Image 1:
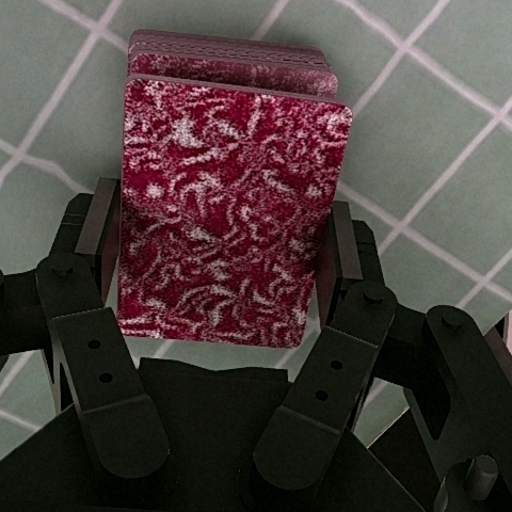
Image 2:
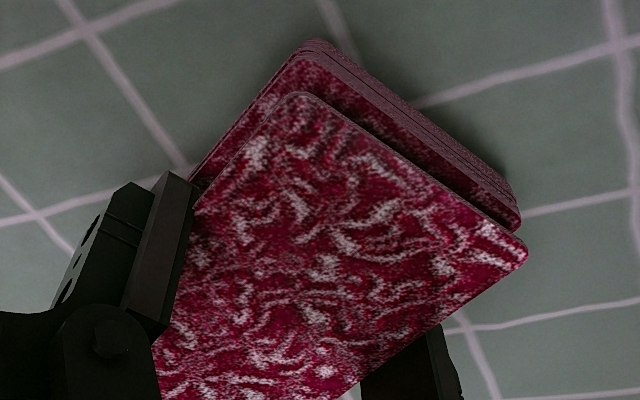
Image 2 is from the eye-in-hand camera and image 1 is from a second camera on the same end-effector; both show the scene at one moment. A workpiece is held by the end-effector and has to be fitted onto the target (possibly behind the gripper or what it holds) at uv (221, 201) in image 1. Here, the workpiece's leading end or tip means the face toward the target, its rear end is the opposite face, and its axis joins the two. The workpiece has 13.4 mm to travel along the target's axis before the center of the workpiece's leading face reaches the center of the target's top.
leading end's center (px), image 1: (222, 222)
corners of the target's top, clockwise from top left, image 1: (130, 49), (340, 69), (296, 326), (117, 316)
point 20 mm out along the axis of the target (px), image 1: (223, 234)
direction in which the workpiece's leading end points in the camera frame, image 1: [0.00, -0.54, 0.84]
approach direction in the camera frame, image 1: [-0.07, -0.43, 0.90]
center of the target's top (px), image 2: (290, 258)
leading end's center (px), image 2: (281, 304)
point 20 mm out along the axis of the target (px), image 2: (276, 329)
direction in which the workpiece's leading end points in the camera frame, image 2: [-0.03, -0.61, 0.79]
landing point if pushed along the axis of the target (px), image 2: (290, 258)
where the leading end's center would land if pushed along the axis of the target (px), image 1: (221, 201)

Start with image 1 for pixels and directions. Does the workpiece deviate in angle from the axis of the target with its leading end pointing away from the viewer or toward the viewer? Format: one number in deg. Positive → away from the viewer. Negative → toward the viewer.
-7

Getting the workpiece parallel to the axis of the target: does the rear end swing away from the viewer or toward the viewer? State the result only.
toward

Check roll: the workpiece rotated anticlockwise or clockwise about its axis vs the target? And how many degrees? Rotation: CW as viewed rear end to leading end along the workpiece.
0 deg

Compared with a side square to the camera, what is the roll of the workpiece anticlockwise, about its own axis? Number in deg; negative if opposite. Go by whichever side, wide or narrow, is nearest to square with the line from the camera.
-2

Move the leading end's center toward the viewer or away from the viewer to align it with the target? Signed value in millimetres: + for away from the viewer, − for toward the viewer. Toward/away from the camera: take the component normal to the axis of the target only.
0.1
